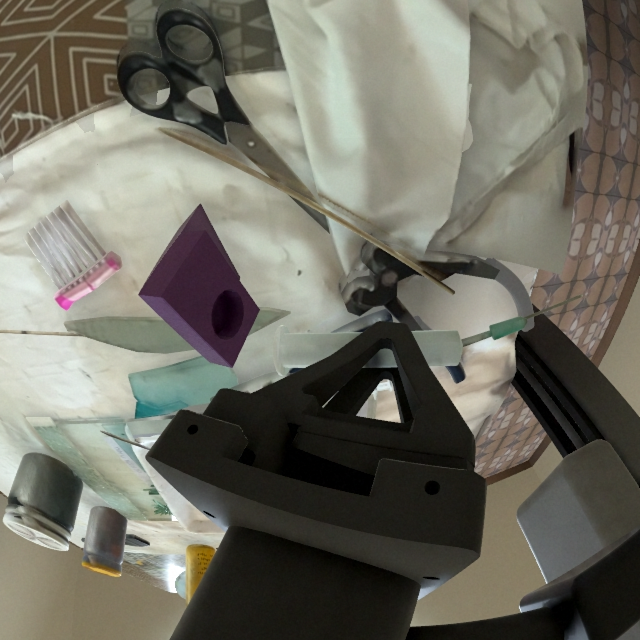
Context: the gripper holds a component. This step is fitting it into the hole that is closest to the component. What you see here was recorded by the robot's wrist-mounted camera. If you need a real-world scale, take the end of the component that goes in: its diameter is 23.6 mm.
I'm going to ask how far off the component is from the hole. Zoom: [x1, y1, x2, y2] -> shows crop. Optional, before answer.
[160, 170, 490, 500]
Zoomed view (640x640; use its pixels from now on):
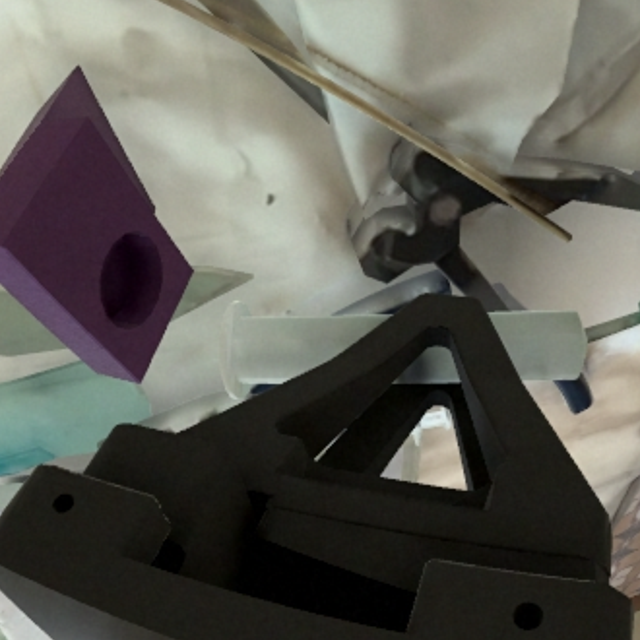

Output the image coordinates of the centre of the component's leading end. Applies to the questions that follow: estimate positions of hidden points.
(235, 350)

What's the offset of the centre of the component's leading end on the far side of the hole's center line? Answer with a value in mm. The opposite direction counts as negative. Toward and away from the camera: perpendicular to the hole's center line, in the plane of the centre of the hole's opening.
8

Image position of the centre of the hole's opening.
(132, 280)

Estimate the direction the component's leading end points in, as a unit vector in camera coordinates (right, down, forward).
[-0.98, 0.03, 0.21]

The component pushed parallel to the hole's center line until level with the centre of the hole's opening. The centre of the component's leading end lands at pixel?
(144, 333)

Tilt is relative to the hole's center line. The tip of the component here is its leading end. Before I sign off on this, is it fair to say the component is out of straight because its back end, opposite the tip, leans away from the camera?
Yes

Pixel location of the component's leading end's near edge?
(218, 347)

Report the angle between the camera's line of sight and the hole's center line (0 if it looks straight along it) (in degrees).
50 deg

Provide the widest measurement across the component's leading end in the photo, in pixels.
97 px

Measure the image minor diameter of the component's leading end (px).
31 px

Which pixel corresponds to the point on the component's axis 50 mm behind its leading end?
(444, 347)

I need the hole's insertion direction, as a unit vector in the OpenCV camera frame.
[-0.91, -0.11, 0.40]

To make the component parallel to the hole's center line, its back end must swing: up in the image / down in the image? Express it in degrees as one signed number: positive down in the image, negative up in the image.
9

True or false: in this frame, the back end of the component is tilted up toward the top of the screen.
True
